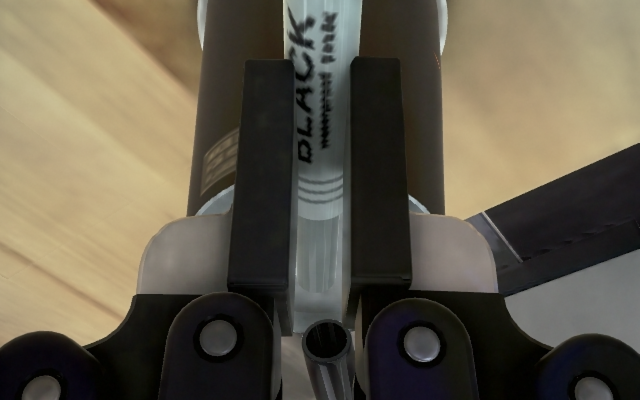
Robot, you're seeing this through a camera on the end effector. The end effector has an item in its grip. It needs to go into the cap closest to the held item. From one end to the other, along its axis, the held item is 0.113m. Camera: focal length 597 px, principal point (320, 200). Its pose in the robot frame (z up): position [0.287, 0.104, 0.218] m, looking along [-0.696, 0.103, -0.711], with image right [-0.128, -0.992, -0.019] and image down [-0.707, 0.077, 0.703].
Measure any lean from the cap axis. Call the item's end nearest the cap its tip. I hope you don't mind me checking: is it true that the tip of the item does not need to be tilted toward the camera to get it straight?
No

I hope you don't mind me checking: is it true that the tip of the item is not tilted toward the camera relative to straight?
Yes

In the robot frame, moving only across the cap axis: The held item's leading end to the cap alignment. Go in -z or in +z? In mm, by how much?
+z, 3 mm

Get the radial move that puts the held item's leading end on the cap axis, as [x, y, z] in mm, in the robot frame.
[0.0, 0.2, 2.9]

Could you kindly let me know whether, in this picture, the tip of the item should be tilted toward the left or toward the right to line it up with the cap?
The tip should be tilted toward the right.

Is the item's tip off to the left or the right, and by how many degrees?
The left, 8°

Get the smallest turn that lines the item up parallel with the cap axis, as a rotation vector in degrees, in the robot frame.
[0, 3, 8]

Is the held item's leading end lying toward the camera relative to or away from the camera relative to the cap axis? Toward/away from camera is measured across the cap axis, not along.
Away

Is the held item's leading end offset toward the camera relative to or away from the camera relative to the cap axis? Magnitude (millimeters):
Away, 3 mm
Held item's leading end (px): (315, 276)
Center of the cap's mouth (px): (326, 339)
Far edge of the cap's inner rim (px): (322, 322)
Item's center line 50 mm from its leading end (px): (320, 101)
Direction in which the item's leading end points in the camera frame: [-0.02, 0.68, 0.74]
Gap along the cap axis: 22 mm
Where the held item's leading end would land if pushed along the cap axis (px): (327, 329)
